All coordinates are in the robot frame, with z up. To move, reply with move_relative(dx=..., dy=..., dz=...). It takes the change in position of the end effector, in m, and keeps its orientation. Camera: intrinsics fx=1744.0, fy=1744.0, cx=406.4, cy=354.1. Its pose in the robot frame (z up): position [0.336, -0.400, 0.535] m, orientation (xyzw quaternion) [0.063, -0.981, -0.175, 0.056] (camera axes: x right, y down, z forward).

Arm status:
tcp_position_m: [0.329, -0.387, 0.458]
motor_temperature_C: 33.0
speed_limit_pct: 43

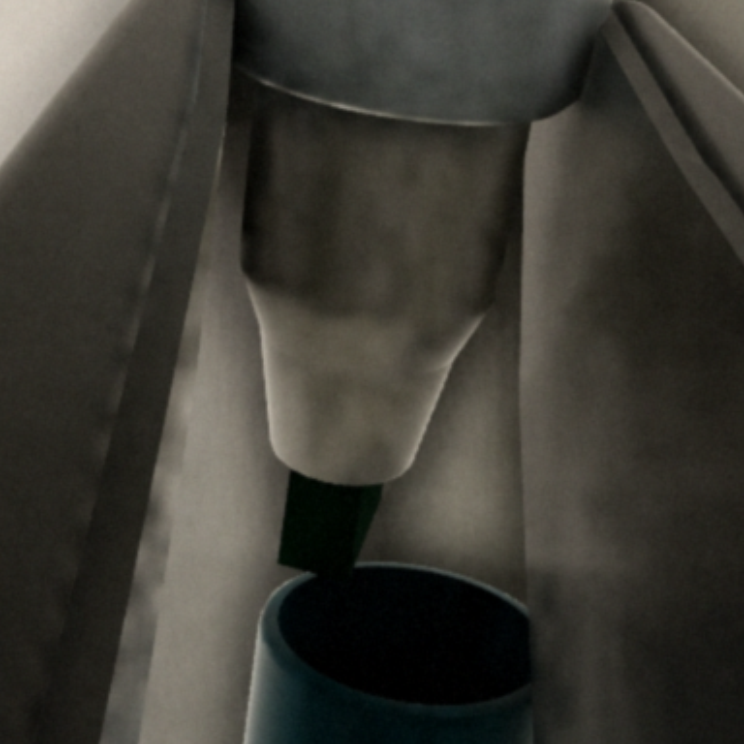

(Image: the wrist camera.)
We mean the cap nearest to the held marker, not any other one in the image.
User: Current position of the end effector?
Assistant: [0.329, -0.387, 0.458]
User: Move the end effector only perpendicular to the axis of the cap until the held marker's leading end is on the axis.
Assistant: move_relative(dx=-0.004, dy=0.000, dz=0.002)
